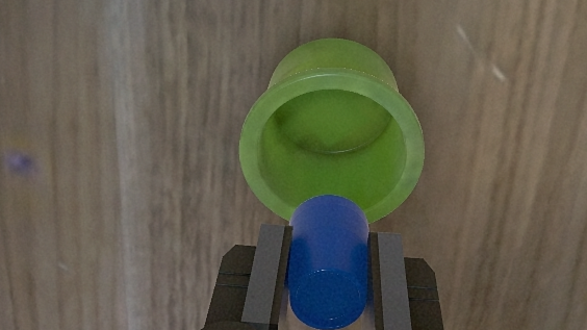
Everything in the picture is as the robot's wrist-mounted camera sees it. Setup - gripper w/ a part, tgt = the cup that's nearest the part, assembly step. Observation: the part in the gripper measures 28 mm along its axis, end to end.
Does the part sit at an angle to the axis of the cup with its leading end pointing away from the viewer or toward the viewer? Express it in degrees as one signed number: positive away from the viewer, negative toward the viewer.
5
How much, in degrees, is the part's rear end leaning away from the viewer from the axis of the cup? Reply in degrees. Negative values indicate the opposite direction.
-5
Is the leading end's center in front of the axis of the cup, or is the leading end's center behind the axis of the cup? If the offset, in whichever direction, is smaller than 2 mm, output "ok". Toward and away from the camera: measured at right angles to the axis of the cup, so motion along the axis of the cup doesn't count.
in front
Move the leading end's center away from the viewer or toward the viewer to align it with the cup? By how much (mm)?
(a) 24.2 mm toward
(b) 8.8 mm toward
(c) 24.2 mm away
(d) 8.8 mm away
d
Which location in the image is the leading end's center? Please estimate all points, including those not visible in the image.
(328, 228)
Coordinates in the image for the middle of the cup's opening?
(331, 156)
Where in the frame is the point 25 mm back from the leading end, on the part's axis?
(328, 292)
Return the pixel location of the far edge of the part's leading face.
(327, 261)
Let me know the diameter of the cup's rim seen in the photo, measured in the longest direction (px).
150 px
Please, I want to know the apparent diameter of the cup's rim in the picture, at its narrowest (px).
127 px
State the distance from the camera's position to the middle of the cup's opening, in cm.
24.9 cm
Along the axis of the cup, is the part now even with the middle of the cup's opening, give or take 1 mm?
no
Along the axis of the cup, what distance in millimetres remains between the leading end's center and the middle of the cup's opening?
45.4 mm
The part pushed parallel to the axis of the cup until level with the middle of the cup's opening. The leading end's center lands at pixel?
(331, 129)
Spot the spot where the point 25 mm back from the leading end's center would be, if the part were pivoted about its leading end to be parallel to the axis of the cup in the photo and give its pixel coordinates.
(326, 300)
